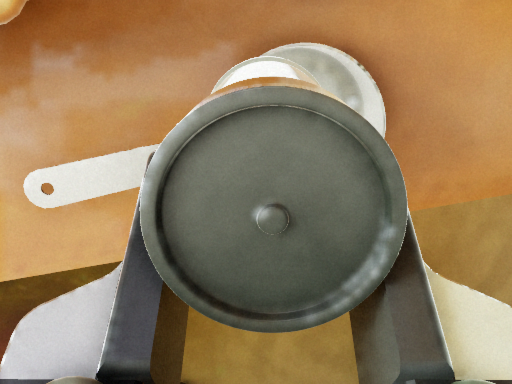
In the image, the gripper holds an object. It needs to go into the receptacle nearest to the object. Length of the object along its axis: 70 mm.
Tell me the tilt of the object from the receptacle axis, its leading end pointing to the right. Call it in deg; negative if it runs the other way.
1
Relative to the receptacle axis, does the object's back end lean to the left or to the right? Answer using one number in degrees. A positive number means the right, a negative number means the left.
-1
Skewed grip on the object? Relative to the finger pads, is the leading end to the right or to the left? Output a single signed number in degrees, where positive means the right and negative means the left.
1
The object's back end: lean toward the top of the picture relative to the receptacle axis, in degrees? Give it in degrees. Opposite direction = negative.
0
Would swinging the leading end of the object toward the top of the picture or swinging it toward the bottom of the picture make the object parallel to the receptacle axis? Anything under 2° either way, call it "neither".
neither
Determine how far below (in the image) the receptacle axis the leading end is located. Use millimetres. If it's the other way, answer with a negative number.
-7.4
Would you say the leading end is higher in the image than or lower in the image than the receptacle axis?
Higher
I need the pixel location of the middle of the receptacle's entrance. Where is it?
(302, 130)
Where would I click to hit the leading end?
(267, 119)
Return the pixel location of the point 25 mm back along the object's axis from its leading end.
(268, 139)
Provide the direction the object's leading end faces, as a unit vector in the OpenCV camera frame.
[0.02, -0.34, 0.94]
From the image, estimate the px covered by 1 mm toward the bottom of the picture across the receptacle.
3.0
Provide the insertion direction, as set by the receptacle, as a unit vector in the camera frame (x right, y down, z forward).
[0.01, -0.34, 0.94]
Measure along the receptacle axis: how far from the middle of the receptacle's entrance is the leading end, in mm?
Hard to tell from nearly end-on: roughly 8 to 23 mm. A look from the side would help.
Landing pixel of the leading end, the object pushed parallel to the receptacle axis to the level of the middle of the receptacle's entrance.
(266, 108)
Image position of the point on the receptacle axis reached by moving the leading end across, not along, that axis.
(309, 145)
